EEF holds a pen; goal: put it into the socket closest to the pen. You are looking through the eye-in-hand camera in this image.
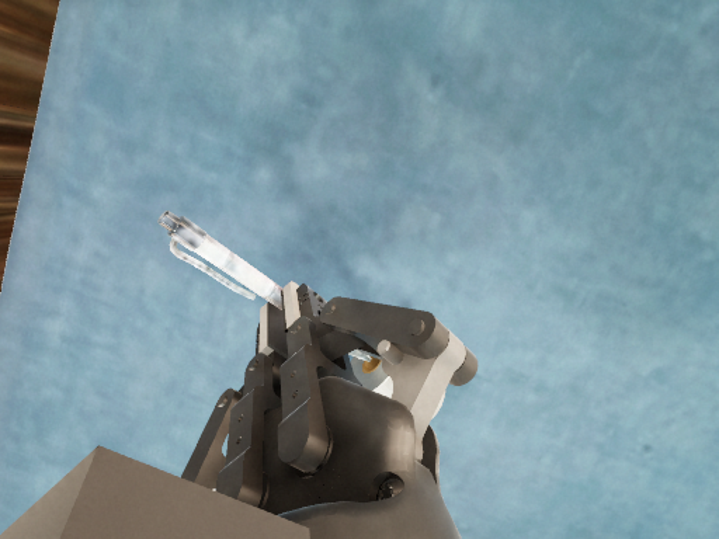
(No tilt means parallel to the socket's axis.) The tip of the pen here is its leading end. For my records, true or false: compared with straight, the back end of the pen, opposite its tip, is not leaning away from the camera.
True
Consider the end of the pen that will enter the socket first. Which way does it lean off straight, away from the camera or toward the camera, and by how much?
Away from the camera, 12°
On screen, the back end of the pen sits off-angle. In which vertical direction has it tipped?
Down
